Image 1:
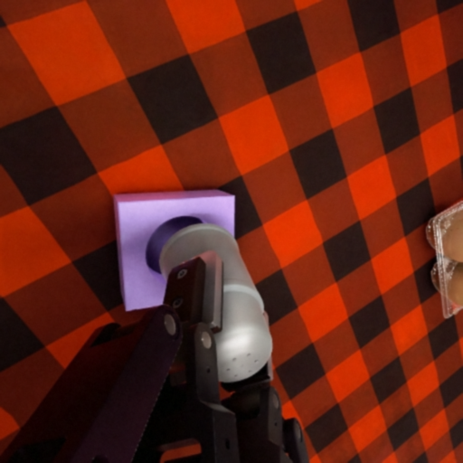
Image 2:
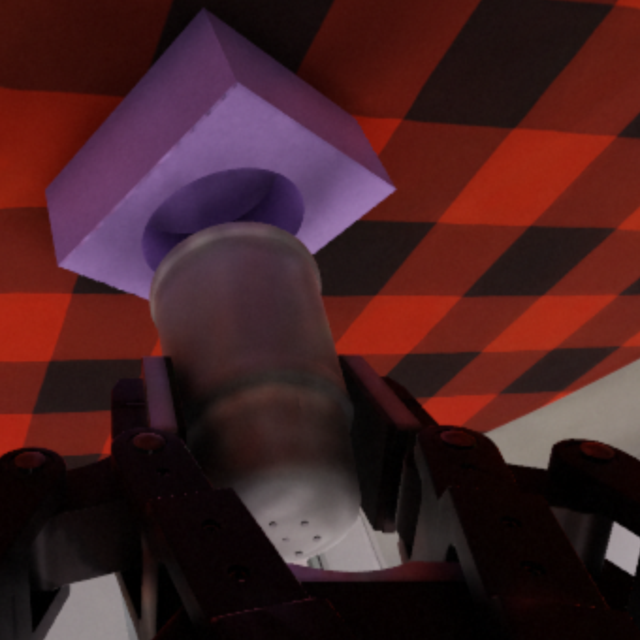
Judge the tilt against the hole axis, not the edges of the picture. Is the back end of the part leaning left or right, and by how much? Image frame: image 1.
Left, 5°
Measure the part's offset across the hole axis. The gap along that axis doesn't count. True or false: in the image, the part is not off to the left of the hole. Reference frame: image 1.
True
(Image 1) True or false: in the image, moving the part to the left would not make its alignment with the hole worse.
True
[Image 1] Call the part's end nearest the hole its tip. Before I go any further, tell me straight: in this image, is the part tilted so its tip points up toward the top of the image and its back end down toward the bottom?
Yes
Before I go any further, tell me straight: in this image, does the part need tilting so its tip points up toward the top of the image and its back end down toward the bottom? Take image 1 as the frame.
No
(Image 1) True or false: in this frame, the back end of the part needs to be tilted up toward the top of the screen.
True
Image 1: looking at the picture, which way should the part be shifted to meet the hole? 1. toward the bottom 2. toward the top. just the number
1
